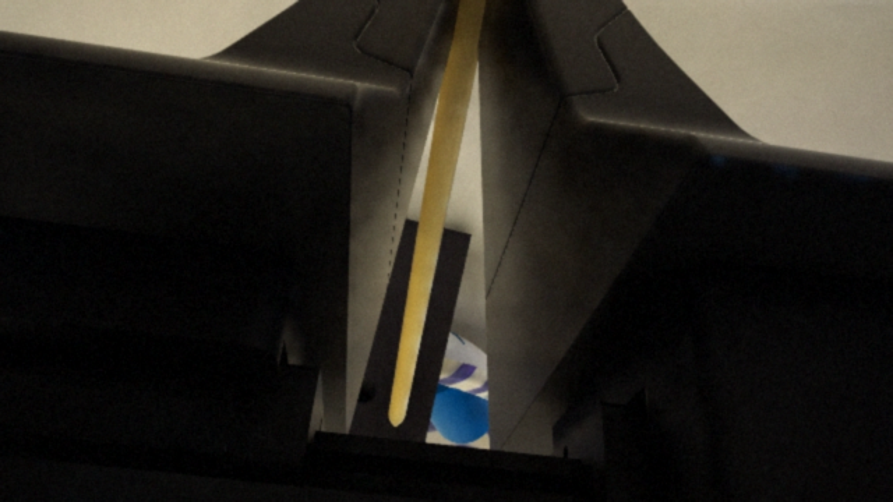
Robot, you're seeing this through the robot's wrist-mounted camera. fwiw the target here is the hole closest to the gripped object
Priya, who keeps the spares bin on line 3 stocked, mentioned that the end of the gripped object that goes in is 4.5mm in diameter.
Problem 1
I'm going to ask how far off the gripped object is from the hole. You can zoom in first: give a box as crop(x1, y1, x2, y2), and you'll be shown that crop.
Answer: crop(280, 332, 450, 502)
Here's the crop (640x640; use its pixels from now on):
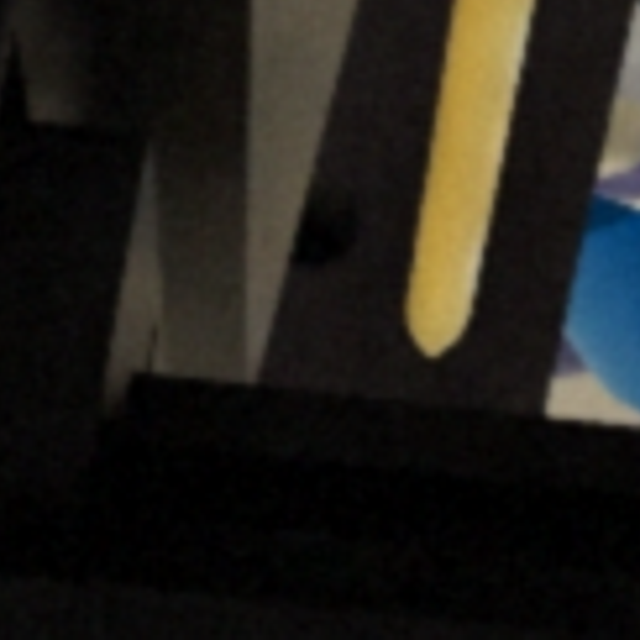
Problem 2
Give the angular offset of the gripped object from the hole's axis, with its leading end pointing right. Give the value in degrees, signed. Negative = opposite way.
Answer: 0
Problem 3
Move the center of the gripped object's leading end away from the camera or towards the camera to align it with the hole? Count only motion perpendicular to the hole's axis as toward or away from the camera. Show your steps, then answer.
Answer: Leading end at [431, 346], hole at [311, 219]
Gap along the axis ≈ 1.1 mm
Pushed straight in, it lands at [430, 351]
Its miss has a component of 117.2 px towards the camera
Scale that way ≈ 13.01 px/mm
Offset = 117.2 / 13.01 = 9.0 mm
So: away
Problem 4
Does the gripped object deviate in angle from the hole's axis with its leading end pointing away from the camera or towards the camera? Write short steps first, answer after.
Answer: Leading end at [431, 346]
30 mm back along its center line: [471, 131]
If it were straight, that would be at [463, 185]
The difference has a component of 56.5 px away from the camera
At about 14.65 px/mm, that's 56.5 / 14.65 = 3.9 mm
Its tail end leans asin(3.9 / 30) = 7° that way, so its leading end points towards the camera
So: towards
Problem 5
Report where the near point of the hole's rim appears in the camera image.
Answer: [304, 265]
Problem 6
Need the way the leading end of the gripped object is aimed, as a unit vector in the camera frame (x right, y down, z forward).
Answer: [-0.14, 0.65, 0.75]
